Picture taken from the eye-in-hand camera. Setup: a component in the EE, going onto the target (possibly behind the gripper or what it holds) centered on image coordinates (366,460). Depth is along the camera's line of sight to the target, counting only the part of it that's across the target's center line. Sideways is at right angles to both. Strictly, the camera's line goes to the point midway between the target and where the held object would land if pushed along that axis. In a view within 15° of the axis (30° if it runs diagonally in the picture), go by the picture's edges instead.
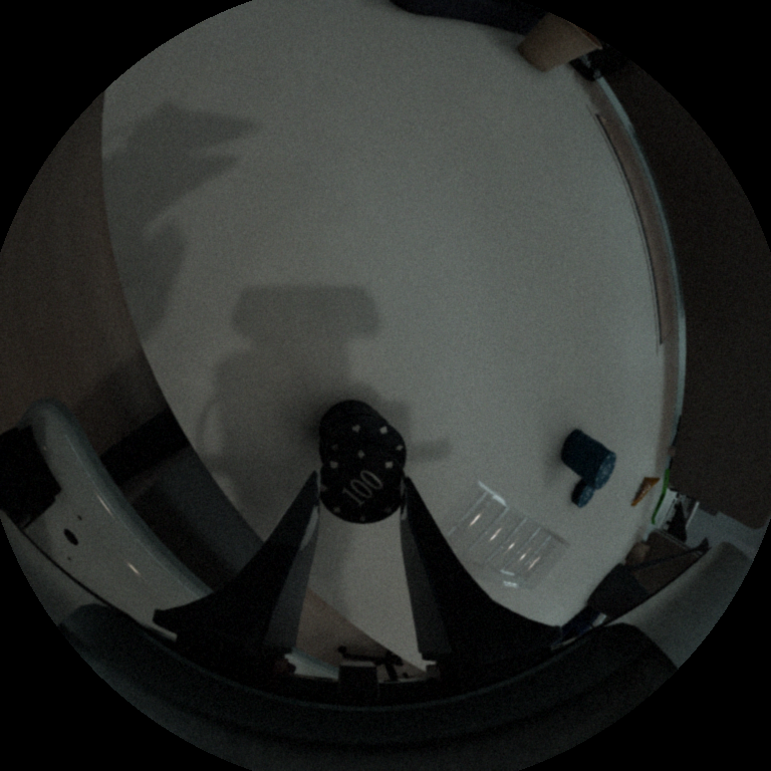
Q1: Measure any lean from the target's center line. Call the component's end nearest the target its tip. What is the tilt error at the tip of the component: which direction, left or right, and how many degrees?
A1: Right, 12°
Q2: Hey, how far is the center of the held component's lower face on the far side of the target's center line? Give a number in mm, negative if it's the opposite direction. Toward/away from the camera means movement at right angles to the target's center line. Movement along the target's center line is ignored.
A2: 5.8
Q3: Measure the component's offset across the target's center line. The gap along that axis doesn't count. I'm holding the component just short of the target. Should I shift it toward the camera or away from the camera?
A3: I should shift it toward the camera.
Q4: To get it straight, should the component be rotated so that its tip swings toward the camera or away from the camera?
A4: Toward the camera
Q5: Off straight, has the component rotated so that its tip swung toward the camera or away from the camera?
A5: Away from the camera
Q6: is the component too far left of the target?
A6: yes
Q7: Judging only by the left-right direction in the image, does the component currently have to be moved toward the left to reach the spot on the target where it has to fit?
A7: No
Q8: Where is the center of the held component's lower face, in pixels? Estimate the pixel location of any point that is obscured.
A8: [362, 485]
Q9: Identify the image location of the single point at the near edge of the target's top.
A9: [350, 424]
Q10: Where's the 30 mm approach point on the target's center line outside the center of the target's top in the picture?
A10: [386, 495]
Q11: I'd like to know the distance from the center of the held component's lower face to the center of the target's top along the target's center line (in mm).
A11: 8.4 mm
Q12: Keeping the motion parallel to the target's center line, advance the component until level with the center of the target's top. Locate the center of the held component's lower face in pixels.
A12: [358, 476]
